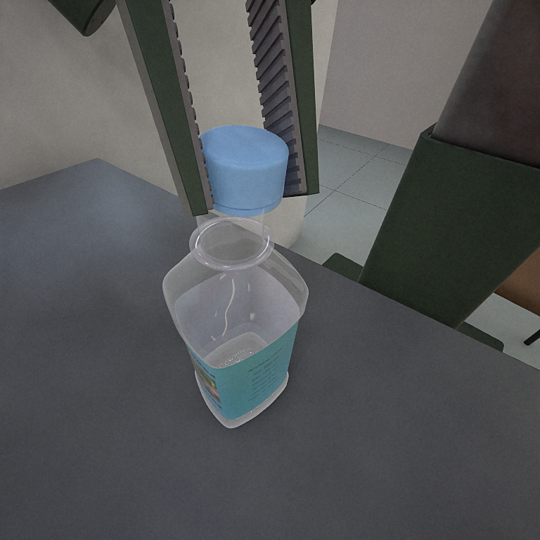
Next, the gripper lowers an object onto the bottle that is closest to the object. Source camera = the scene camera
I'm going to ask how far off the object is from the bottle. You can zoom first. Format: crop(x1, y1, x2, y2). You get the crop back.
crop(120, 90, 330, 300)
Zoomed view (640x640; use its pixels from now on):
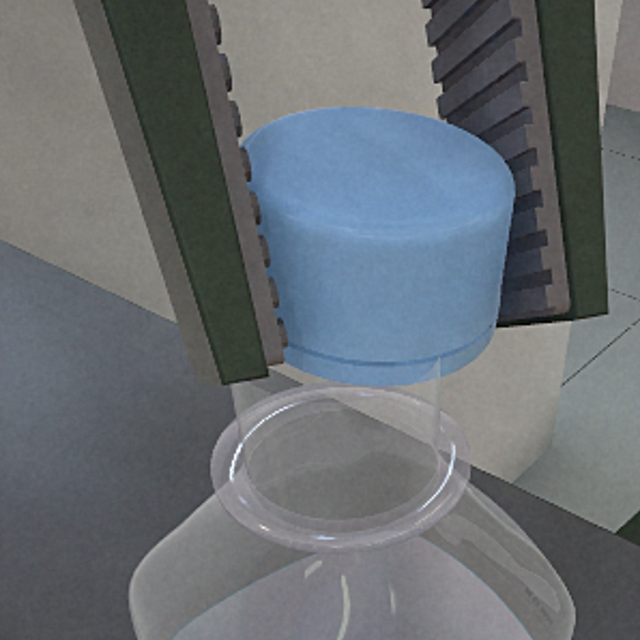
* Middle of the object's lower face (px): (372, 310)
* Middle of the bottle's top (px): (342, 453)
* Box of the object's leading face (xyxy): [244, 245, 495, 388]
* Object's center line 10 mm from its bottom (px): (374, 236)
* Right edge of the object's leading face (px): (494, 314)
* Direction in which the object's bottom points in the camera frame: [-0.11, 0.65, 0.75]
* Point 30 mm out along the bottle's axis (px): (327, 229)
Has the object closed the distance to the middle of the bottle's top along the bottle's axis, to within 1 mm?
No
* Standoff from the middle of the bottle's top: 15 mm
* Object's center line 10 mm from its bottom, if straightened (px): (370, 233)
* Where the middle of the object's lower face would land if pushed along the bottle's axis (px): (375, 405)
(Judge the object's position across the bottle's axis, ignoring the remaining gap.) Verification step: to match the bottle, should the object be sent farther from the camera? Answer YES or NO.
NO
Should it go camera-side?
Yes.
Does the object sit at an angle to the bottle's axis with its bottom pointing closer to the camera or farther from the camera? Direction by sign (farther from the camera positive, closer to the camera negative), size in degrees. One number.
3
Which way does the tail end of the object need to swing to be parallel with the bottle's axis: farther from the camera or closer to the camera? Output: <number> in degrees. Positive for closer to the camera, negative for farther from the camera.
-3
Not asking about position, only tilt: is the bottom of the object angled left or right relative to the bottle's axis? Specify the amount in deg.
3° left
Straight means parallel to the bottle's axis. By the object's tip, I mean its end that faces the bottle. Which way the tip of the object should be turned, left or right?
It should be turned to the right.
